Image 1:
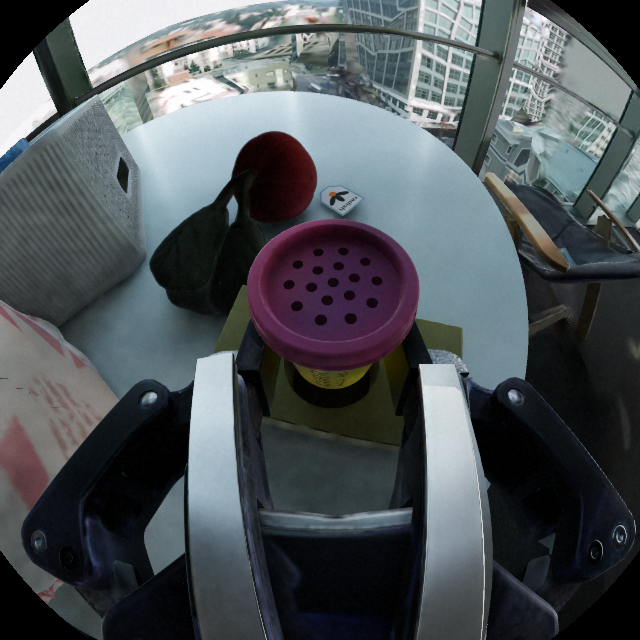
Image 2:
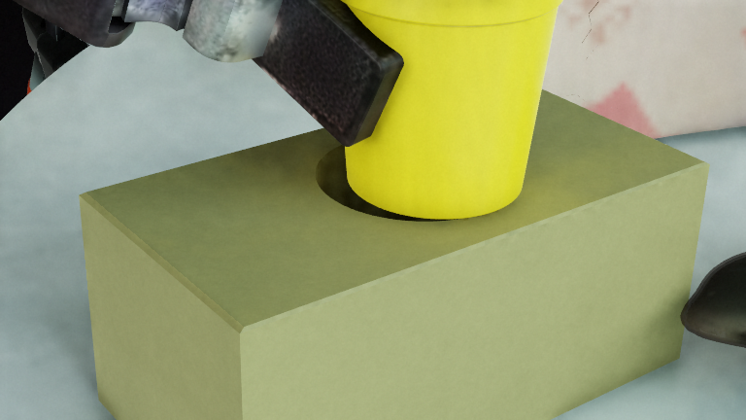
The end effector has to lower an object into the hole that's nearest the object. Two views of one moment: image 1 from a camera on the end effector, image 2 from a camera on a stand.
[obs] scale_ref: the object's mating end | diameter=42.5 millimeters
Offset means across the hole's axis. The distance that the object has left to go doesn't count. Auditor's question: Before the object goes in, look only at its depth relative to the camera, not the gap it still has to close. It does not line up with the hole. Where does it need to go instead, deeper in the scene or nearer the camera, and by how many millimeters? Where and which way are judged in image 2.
Deeper in the scene, 3.3 mm
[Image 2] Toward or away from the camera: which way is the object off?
Toward the camera
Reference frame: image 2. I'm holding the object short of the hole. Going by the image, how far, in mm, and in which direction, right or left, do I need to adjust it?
3.6 mm, left
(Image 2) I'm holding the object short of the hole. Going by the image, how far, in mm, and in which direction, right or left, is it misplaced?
3.6 mm, right
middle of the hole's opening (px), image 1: (331, 360)
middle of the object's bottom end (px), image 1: (332, 350)
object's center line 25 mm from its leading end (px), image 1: (332, 324)
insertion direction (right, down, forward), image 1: [0.03, 0.48, 0.88]
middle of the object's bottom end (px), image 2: (434, 179)
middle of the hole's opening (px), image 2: (417, 173)
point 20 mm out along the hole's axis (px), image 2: (421, 85)
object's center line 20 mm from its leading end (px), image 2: (439, 90)
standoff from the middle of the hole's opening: 0.5 mm
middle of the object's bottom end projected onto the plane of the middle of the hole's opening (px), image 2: (434, 181)
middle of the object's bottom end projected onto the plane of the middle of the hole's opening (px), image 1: (332, 350)
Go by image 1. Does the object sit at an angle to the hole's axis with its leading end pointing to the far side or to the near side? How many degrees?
near side, 1°
